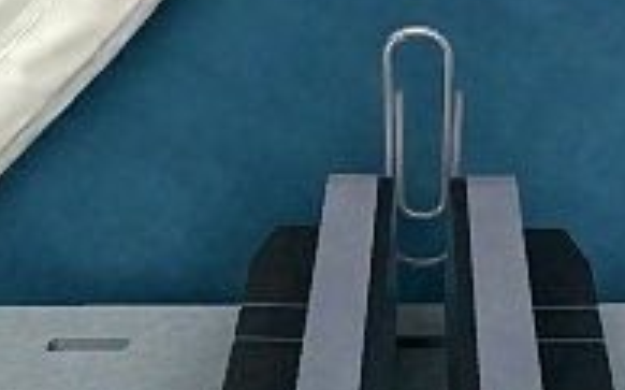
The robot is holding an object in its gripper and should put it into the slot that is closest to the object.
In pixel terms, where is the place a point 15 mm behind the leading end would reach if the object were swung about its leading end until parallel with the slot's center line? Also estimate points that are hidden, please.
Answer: [422, 143]
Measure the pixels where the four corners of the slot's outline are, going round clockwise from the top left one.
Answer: [367, 336], [446, 336], [447, 348], [366, 349]
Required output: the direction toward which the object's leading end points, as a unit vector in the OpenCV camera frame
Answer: [-0.03, 0.77, 0.64]
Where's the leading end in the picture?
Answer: [421, 266]
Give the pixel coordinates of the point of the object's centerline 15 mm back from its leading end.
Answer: [422, 151]
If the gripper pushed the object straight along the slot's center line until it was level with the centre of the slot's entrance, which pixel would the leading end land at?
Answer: [421, 334]
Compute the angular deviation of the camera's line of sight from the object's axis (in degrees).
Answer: 51°
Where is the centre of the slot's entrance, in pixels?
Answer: [407, 342]
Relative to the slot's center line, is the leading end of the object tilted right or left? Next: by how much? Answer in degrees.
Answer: 0°
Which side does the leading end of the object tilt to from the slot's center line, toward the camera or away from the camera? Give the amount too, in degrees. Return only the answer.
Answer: away, 7°
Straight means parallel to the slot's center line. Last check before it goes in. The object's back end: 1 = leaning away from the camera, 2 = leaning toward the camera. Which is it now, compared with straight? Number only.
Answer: 2
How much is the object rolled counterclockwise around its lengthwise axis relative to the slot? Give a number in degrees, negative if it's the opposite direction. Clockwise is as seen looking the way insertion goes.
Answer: -1
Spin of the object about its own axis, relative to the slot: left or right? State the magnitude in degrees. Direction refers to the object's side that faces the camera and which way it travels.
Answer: left, 1°
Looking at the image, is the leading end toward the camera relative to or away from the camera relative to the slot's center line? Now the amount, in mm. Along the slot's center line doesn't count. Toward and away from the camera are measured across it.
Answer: away, 1.6 mm
